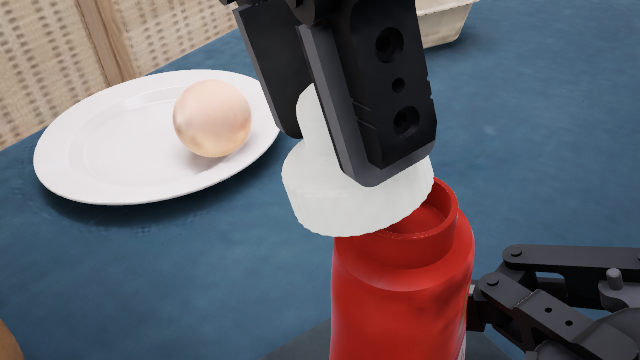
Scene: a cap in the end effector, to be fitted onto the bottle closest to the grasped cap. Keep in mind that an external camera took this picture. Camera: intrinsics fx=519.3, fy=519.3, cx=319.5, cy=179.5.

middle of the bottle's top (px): (404, 201)
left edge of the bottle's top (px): (350, 200)
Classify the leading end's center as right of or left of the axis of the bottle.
left
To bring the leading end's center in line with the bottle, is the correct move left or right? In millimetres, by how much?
11.5 mm right
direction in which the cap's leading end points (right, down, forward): [0.30, 0.81, 0.51]
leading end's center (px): (362, 189)
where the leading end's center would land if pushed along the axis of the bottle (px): (362, 210)
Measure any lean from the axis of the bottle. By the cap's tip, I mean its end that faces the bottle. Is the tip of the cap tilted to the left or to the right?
The tip is tilted to the right.
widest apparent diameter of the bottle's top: 107 px
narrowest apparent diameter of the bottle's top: 69 px
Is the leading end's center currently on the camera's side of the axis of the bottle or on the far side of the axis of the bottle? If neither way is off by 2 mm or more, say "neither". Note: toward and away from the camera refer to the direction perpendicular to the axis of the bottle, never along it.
camera's side
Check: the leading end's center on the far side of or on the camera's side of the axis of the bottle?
camera's side
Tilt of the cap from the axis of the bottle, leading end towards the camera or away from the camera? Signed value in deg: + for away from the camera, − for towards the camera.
-4
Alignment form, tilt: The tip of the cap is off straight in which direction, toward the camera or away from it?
The tip is off straight by 4° toward the camera.
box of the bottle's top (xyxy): [351, 168, 458, 238]
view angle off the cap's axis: 57°
